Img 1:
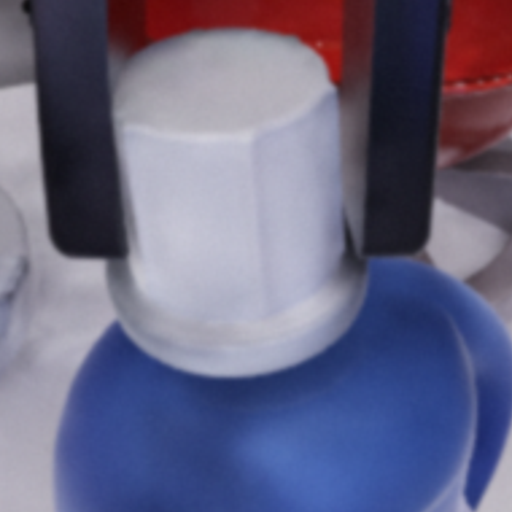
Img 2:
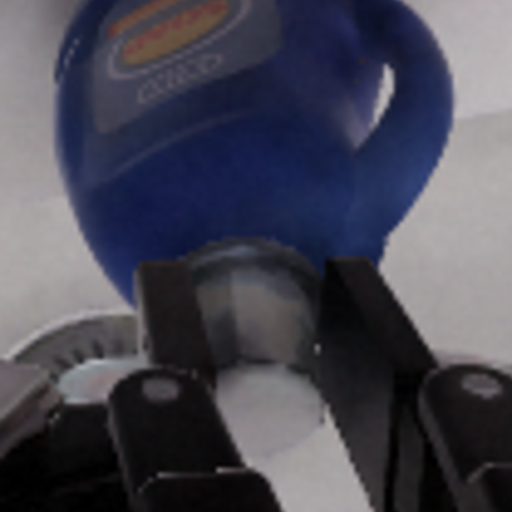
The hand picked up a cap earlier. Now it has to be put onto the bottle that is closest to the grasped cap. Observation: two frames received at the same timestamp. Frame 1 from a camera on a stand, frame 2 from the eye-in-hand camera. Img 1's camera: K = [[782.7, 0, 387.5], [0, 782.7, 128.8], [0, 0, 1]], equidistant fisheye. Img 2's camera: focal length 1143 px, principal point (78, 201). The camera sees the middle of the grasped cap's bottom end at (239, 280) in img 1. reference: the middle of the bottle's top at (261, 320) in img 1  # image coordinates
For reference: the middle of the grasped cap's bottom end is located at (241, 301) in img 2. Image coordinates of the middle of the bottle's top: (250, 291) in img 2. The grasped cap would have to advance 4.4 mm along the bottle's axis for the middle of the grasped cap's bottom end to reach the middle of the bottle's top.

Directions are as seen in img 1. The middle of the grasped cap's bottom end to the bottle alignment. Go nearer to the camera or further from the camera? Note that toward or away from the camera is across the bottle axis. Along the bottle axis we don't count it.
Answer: nearer
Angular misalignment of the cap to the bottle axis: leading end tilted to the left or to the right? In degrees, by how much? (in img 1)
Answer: right, 1°
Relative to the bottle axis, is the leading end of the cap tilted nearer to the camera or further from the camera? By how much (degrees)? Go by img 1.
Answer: 0°
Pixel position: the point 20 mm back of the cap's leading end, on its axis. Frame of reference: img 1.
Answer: (220, 112)
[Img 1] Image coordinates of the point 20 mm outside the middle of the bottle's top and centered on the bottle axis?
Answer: (252, 163)
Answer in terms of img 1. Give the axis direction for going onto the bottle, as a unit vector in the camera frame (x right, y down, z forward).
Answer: [-0.06, 0.84, 0.54]
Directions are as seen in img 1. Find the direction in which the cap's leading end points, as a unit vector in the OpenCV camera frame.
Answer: [-0.03, 0.84, 0.54]
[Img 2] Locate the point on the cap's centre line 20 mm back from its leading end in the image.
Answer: (252, 393)
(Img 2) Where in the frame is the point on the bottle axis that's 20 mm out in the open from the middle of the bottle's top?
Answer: (265, 379)
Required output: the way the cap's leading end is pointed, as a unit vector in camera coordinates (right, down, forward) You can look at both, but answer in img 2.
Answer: [0.04, -0.58, 0.82]
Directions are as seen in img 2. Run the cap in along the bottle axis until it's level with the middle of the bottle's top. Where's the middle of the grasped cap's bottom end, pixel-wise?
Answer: (238, 283)
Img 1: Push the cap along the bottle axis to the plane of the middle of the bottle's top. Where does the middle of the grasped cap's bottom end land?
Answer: (241, 310)
